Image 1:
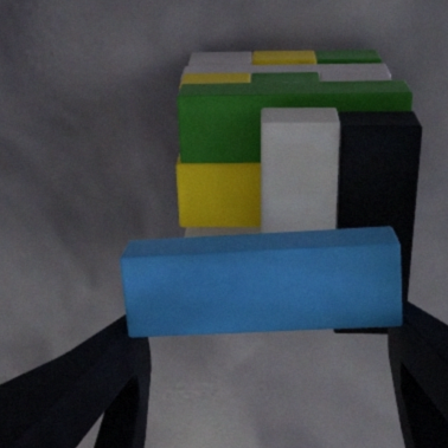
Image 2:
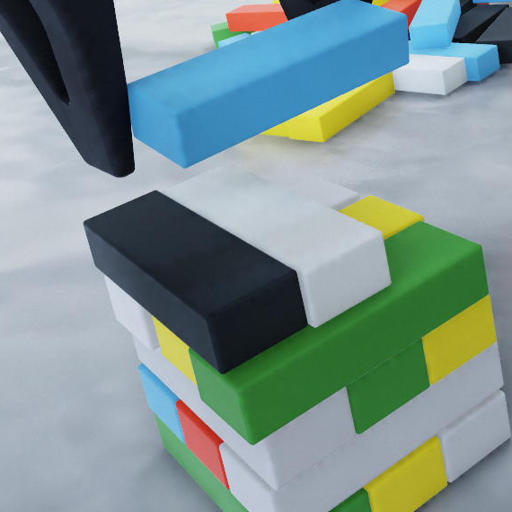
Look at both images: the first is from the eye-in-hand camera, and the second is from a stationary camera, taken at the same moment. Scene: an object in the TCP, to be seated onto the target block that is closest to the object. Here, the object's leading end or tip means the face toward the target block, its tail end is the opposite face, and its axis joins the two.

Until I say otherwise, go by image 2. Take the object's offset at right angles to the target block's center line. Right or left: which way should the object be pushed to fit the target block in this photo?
It should be pushed to the right.
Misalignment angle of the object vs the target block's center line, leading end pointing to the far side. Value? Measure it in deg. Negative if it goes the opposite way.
8
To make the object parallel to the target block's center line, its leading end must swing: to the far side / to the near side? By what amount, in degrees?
near side, 8°
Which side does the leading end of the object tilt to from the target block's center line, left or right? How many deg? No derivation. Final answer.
left, 5°
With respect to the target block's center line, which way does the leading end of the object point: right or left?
left
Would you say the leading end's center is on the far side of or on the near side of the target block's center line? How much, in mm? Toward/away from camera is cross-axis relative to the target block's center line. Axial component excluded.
near side, 2.8 mm
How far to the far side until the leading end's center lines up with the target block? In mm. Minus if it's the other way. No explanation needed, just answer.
2.8
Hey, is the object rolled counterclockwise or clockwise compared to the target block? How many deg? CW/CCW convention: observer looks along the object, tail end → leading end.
counterclockwise, 3°
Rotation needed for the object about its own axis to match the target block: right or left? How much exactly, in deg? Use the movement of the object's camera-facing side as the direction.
left, 3°
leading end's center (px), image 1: (261, 271)
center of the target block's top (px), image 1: (219, 196)
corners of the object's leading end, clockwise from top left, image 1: (128, 239), (392, 225), (394, 304), (137, 315)
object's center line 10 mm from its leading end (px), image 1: (260, 292)
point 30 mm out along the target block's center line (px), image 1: (210, 262)
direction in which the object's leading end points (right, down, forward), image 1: [0.08, -0.25, 0.97]
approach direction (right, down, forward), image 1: [0.07, -0.40, 0.91]
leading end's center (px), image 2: (279, 99)
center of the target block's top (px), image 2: (358, 223)
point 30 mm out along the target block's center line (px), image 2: (330, 76)
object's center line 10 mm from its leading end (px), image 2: (272, 48)
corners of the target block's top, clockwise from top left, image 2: (292, 232), (369, 192), (426, 214), (345, 259)
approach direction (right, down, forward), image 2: [0.19, 0.94, 0.27]
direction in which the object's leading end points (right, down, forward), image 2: [0.10, 0.91, 0.39]
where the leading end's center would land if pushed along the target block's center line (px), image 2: (308, 240)
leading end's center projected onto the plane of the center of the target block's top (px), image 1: (262, 207)
